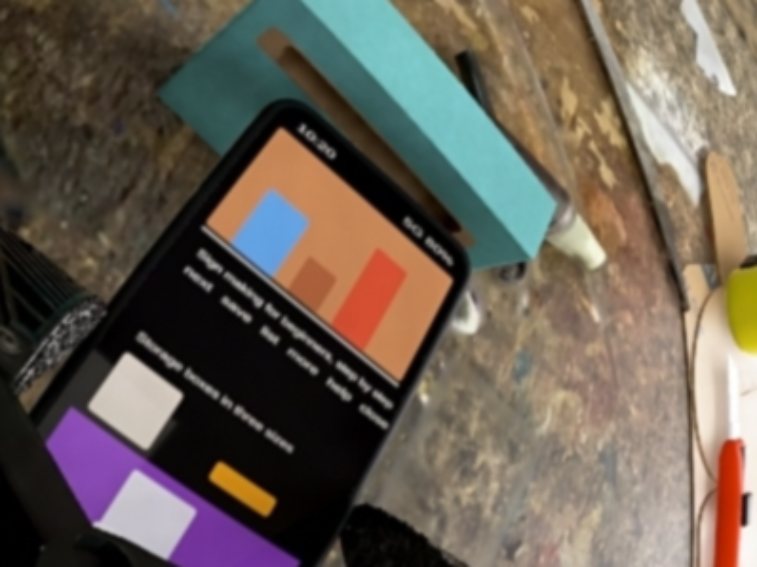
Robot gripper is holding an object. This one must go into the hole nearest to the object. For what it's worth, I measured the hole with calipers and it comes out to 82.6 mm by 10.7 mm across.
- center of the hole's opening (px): [372, 145]
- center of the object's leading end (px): [382, 179]
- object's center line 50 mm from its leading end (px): [299, 308]
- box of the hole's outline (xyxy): [275, 45, 459, 234]
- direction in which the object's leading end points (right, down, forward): [0.48, -0.76, 0.44]
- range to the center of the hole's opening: 21.7 cm

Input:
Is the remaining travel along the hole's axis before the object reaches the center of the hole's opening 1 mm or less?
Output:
no
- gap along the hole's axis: 10.4 mm
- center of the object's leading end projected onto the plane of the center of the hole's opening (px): [396, 156]

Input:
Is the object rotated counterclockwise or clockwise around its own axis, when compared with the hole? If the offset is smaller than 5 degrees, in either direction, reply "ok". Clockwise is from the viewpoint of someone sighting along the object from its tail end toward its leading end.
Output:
counterclockwise

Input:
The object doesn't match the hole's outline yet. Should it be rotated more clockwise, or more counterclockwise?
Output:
It should be rotated more clockwise.

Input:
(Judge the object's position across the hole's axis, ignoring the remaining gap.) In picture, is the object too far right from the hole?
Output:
Yes

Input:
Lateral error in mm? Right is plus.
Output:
8.0 mm

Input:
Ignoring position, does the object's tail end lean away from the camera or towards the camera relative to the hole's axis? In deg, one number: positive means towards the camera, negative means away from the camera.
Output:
0
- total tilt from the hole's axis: 0 degrees
